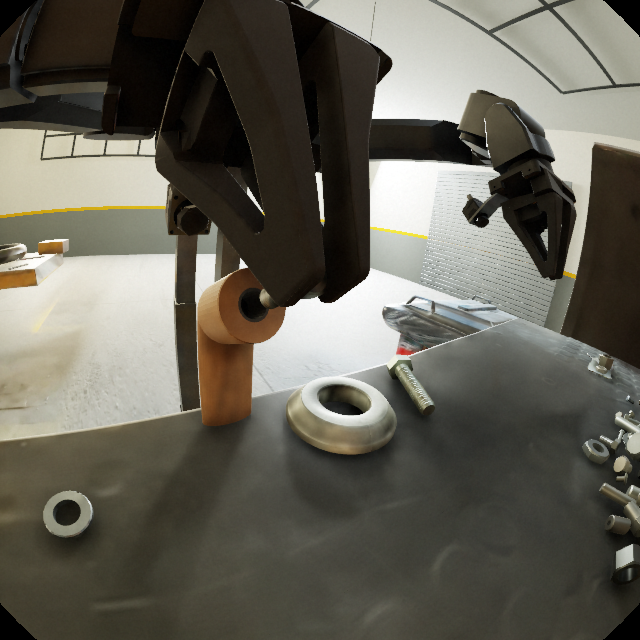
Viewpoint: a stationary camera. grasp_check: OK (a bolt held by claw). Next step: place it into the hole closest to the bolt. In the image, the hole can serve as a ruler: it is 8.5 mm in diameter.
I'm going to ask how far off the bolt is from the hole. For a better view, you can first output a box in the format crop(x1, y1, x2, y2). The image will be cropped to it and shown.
crop(190, 250, 290, 350)
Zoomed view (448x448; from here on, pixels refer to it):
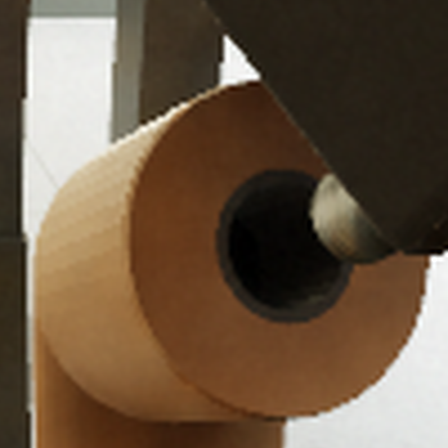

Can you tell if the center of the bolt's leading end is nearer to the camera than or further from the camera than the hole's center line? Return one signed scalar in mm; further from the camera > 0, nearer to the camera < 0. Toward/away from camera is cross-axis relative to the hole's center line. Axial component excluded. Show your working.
Leading end at (350, 220), hole at (287, 245)
Gap along the axis ≈ 8.9 mm
Pushed straight in, it lands at (283, 238)
Its miss has a component of 1.6 px nearer to the camera
Scale that way ≈ 13.43 px/mm
Offset = 1.6 / 13.43 = 0.1 mm
=> -0.1
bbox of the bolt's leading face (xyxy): [304, 172, 394, 269]
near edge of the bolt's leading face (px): (306, 232)
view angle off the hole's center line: 28 deg
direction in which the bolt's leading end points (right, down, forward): [-0.58, 0.18, 0.80]
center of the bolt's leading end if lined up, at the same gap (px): (353, 228)
